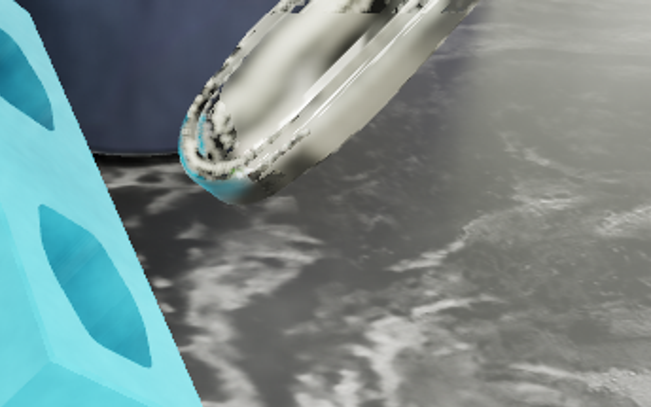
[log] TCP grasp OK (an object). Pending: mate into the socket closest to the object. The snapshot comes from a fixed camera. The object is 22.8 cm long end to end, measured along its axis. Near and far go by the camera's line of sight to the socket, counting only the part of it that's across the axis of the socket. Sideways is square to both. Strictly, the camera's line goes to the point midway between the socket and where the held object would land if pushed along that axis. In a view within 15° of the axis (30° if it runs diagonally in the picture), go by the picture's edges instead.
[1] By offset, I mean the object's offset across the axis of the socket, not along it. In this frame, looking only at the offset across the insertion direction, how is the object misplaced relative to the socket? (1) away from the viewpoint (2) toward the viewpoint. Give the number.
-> 1
